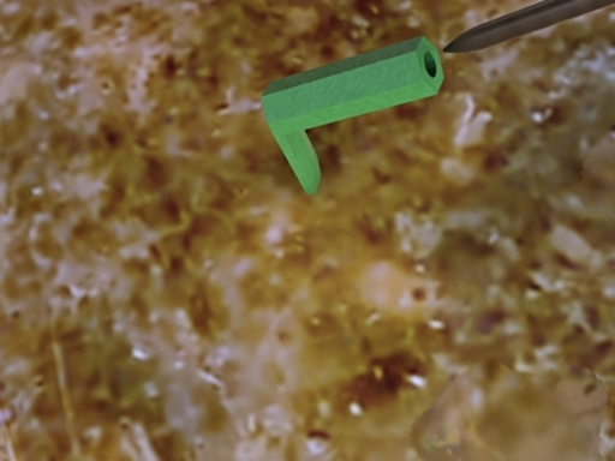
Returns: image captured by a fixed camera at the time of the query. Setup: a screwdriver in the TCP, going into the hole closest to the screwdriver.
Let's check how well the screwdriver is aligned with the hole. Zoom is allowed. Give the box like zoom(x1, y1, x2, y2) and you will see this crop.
zoom(370, 0, 540, 170)
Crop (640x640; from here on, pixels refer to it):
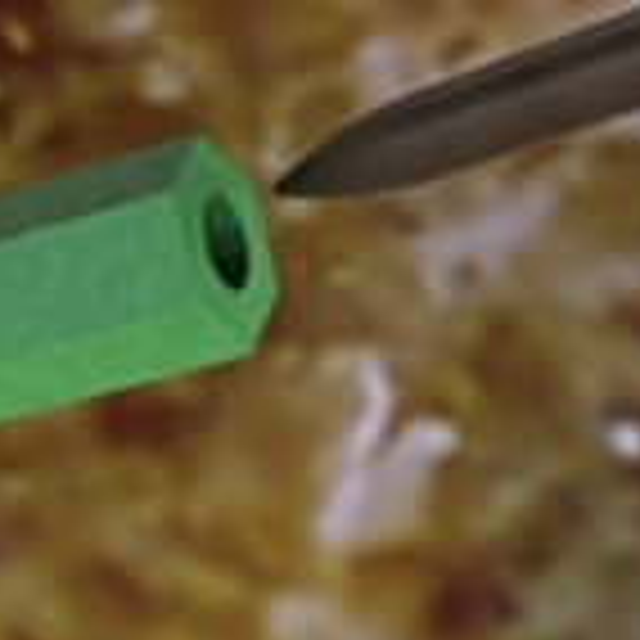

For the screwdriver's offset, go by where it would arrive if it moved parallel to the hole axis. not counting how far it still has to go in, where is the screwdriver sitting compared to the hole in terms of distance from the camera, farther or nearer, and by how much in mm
farther, 2 mm

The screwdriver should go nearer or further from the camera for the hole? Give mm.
Nearer, 2 mm.

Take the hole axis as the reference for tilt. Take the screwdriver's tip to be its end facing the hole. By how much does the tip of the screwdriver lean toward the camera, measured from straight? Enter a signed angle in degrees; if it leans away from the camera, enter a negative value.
-15.6°

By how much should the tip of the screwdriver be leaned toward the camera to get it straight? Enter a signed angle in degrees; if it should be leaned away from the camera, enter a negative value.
15.6°

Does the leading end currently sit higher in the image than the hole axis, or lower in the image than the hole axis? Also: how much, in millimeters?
Higher, 2 mm
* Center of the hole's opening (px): (226, 243)
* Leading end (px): (278, 189)
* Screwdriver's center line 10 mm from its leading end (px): (399, 146)
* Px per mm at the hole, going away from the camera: 6.5
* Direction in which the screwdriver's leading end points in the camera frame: [-0.64, 0.13, 0.75]
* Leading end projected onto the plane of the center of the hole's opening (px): (228, 204)
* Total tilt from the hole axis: 15.8°
